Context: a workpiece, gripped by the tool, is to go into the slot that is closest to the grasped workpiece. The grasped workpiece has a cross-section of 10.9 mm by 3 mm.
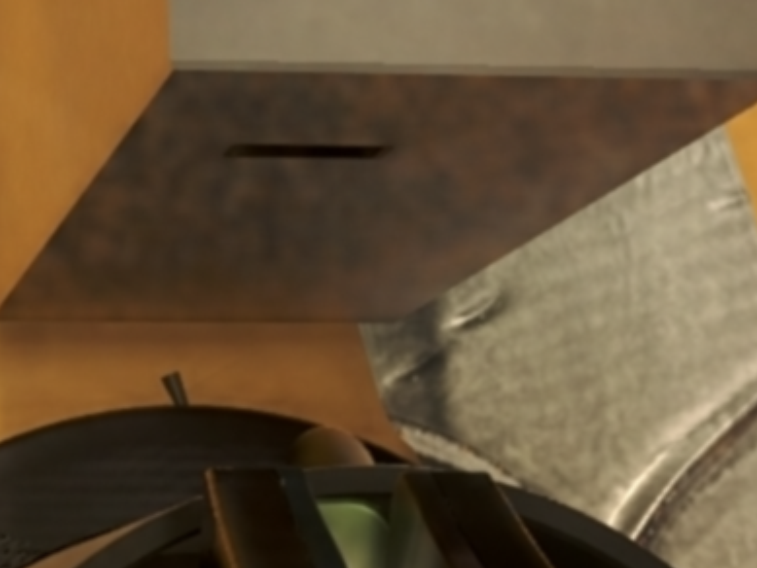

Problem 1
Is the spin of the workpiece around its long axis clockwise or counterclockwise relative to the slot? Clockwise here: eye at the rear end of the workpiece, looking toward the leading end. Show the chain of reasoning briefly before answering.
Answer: Across its leading end, its midline runs from [265, 501] to [388, 498]
Matched to the slot, that would run from [267, 499] to [385, 499]
So it's rolled about 14° counterclockwise
So: counterclockwise
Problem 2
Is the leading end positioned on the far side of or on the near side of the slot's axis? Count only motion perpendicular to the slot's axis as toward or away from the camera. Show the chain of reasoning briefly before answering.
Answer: Leading end at [326, 499], slot at [307, 151]
Gap along the axis ≈ 27.9 mm
Pushed straight in, it lands at [313, 139]
Its miss has a component of 11.4 px to the near side
Scale that way ≈ 3.32 px/mm
Offset = 11.4 / 3.32 = 3.4 mm
So: near side
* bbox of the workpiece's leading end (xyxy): [264, 496, 389, 503]
